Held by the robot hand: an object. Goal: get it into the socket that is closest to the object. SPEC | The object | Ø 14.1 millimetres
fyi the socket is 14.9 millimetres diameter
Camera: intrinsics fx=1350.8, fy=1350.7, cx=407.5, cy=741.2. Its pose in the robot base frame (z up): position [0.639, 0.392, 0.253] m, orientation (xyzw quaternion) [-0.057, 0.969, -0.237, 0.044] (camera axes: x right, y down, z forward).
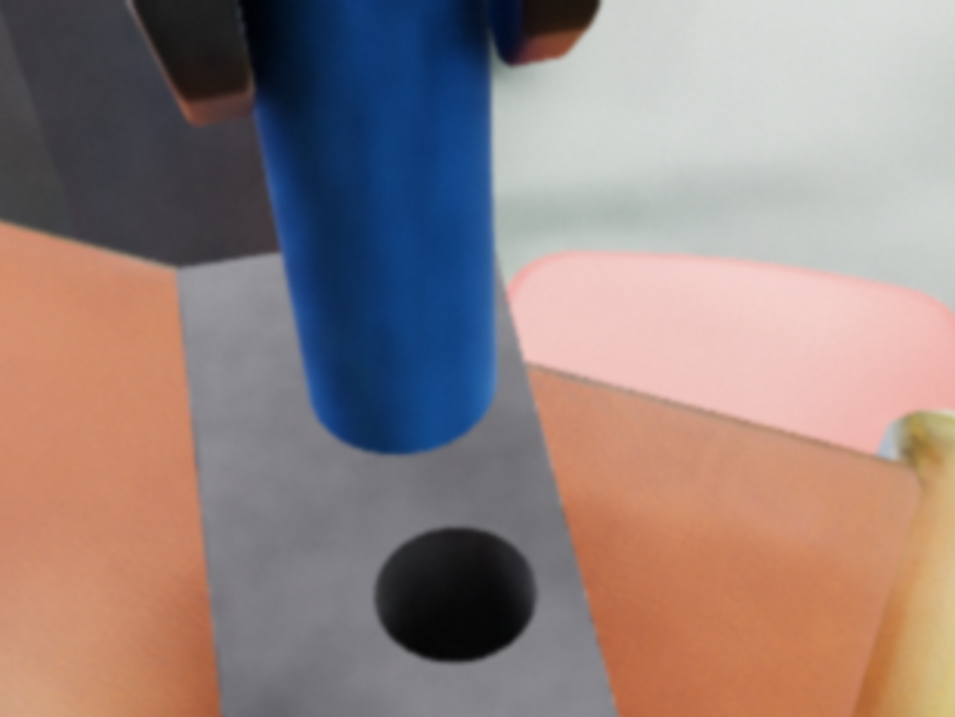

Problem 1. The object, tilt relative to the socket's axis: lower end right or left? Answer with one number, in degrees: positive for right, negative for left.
+1
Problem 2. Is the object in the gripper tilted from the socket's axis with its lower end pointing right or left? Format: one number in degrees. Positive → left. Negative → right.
-1
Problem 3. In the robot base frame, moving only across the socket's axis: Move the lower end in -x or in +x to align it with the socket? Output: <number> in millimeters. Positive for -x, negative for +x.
+3.3
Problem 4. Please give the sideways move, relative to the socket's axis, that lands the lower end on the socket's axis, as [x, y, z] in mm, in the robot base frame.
[-3.3, 0.6, 0.0]
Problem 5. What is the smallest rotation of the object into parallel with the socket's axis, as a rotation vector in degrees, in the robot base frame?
[-1, -1, 0]
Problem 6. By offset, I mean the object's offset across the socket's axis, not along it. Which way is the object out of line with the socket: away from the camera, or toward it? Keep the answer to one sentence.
It is out of line away from the camera.
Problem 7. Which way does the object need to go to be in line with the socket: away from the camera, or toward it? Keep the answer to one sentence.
It needs to go toward the camera.
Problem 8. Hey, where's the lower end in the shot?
(403, 389)
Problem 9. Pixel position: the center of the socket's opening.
(455, 593)
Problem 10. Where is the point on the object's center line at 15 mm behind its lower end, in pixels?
(386, 229)
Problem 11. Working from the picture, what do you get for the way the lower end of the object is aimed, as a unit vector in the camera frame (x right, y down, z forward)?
[0.07, 0.48, 0.88]
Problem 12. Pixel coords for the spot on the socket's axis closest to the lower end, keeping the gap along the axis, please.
(445, 398)
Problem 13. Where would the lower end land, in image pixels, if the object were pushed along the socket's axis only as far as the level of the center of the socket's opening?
(420, 585)
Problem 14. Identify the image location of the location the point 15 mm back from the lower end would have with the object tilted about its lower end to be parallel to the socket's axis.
(389, 231)
